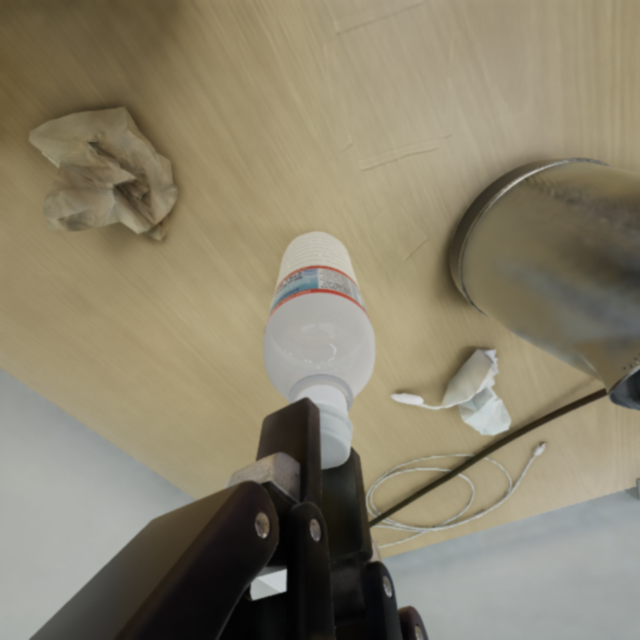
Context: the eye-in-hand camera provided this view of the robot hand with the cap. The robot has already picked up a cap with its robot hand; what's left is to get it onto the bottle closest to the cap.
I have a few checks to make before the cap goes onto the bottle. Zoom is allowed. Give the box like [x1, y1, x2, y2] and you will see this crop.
[250, 380, 360, 490]
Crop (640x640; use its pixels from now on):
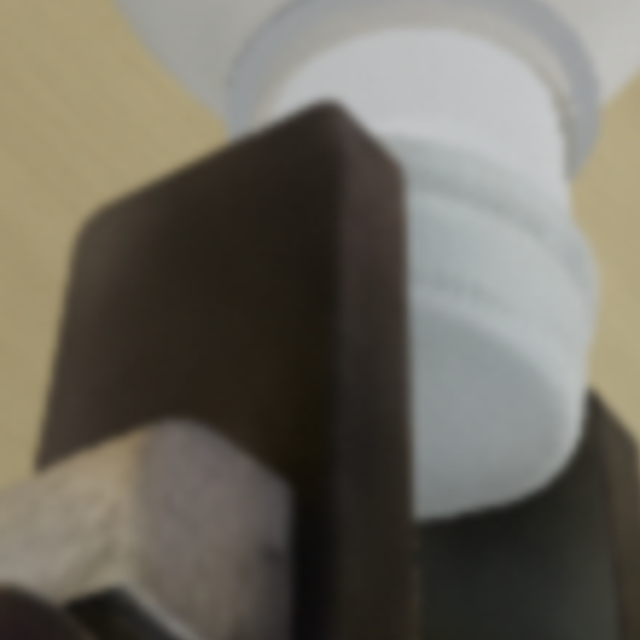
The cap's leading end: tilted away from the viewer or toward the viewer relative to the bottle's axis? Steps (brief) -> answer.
Leading end at (397, 265)
10 mm back along its center line: (377, 394)
If it were straight, that would be at (400, 388)
The difference has a component of 7.0 px away from the viewer
At about 9.81 px/mm, that's 7.0 / 9.81 = 0.7 mm
Its back end leans asin(0.7 / 10) = 4° that way, so its leading end points toward the viewer
Answer: Toward
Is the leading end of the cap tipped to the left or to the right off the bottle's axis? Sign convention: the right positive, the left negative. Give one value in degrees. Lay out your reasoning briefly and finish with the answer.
Leading end at (397, 265)
10 mm back along its center line: (377, 394)
If it were straight, that would be at (400, 388)
The difference has a component of 23.3 px to the left
At about 15.2 px/mm, that's 23.3 / 15.2 = 1.5 mm
Its back end leans asin(1.5 / 10) = 9° that way, so its leading end points to the right
Answer: 9
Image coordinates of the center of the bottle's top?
(417, 229)
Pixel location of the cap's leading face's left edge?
(202, 245)
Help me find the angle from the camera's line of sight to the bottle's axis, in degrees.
49
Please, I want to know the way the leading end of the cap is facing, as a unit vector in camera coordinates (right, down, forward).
[0.13, -0.57, 0.81]
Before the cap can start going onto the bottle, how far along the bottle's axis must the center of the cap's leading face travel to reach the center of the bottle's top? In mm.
3.2 mm
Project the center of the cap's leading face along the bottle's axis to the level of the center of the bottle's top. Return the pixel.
(396, 229)
